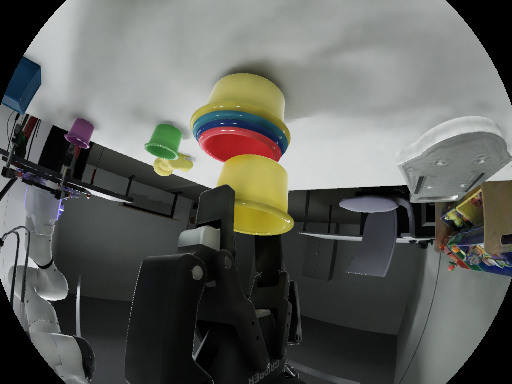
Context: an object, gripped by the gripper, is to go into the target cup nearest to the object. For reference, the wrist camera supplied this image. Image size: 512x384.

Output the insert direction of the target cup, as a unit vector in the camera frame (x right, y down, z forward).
[0.16, -0.96, 0.23]

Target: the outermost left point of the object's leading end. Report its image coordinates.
[223, 167]

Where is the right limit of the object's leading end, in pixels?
[286, 180]

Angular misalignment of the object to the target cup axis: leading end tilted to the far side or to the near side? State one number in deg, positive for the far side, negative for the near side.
14

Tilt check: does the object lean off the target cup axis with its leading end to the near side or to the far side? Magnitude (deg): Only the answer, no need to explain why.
14° to the far side

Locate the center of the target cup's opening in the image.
[238, 153]

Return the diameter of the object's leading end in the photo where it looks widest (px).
64

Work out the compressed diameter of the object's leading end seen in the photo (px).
35

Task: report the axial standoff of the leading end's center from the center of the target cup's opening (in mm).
15.2

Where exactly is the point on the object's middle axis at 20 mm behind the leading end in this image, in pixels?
[251, 196]

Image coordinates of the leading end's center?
[255, 173]

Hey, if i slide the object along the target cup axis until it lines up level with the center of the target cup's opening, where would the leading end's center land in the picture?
[258, 156]
